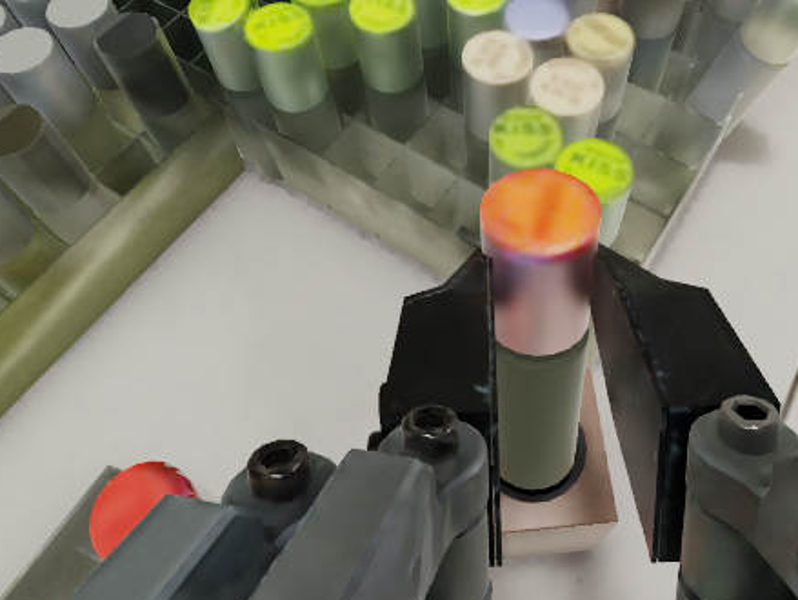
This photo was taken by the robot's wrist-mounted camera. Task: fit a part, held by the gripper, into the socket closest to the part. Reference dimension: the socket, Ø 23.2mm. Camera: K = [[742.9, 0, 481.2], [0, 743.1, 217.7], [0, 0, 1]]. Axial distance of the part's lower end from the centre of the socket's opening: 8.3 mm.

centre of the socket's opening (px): (532, 445)
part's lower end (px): (531, 452)
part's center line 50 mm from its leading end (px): (536, 315)
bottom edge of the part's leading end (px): (533, 492)
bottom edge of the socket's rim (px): (533, 496)
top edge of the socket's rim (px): (530, 398)
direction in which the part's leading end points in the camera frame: [0.03, 0.73, 0.69]
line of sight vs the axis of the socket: 14.8 degrees
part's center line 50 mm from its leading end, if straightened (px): (547, 380)
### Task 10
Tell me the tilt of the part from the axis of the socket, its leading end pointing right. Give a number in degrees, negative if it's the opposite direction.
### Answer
1.3
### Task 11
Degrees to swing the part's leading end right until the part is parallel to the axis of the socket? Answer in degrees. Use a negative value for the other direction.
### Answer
-1.3
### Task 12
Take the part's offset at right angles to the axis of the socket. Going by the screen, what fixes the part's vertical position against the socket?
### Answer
Bring it higher
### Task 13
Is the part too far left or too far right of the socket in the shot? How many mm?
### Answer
Left, 1 mm
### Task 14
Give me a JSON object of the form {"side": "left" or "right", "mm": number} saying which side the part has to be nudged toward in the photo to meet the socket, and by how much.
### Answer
{"side": "right", "mm": 1}
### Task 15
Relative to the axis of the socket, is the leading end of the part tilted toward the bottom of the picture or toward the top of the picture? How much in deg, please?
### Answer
down, 15.3 degrees
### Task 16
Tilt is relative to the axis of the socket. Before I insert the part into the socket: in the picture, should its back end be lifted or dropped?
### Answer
Dropped
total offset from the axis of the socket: 4 mm
